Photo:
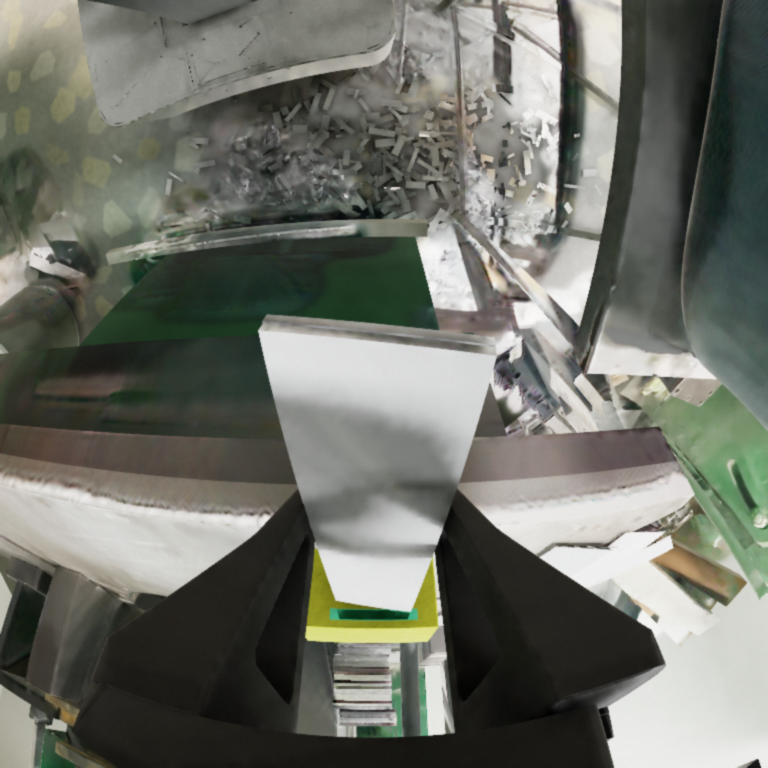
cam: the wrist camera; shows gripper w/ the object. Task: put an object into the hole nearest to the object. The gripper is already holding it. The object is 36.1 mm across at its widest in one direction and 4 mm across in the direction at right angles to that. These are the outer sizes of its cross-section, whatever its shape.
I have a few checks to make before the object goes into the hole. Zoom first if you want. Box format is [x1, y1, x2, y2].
[250, 420, 460, 630]
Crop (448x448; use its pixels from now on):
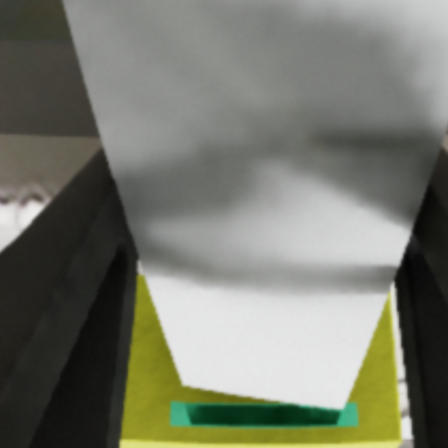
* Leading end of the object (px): (263, 390)
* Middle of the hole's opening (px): (263, 415)
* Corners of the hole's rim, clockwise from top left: (183, 403), (344, 404), (345, 424), (182, 424)
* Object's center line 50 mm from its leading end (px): (263, 321)
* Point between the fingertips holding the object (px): (264, 161)
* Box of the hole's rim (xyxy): [182, 403, 345, 424]
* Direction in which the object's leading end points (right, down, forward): [-0.02, 0.73, 0.68]

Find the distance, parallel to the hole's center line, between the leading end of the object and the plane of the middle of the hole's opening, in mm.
Hard to tell from nearly end-on: probably 0 to 19 mm. A side view would help.
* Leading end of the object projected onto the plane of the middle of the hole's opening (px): (263, 400)
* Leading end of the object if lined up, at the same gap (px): (263, 406)

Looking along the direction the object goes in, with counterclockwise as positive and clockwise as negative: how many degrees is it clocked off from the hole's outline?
-9°

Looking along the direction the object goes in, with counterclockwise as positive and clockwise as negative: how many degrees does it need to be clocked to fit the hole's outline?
9°

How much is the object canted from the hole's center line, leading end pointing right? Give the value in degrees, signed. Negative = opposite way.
0

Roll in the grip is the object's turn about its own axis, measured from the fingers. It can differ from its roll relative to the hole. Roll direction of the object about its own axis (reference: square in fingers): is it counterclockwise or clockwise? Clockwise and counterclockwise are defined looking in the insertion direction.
Clockwise

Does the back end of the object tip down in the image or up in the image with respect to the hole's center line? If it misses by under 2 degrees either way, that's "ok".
ok

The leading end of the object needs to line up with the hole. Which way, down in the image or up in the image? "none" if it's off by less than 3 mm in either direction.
Down

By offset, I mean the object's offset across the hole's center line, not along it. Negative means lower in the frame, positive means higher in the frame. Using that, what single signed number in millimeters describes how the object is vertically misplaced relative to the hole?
+4 mm
